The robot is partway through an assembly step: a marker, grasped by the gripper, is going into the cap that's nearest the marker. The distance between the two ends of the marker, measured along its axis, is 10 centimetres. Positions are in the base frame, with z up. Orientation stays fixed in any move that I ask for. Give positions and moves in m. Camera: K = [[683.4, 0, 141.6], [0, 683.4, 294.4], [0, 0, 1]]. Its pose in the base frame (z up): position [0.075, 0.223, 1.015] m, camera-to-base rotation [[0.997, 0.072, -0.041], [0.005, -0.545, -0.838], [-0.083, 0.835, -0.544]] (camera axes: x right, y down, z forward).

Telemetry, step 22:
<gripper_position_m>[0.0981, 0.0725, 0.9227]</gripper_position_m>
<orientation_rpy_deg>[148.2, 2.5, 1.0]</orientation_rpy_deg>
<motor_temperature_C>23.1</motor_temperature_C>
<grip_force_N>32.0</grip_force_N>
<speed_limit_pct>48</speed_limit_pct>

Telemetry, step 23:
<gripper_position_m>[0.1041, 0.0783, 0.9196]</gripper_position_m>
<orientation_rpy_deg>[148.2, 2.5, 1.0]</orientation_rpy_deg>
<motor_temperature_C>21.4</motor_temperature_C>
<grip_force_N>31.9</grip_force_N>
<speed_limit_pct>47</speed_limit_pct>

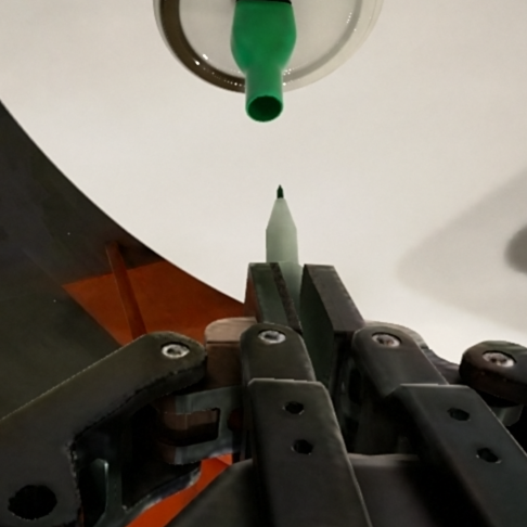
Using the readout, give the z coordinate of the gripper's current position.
0.9196
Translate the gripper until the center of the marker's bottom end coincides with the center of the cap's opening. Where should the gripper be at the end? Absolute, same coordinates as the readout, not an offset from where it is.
[0.0996, 0.0829, 0.8955]
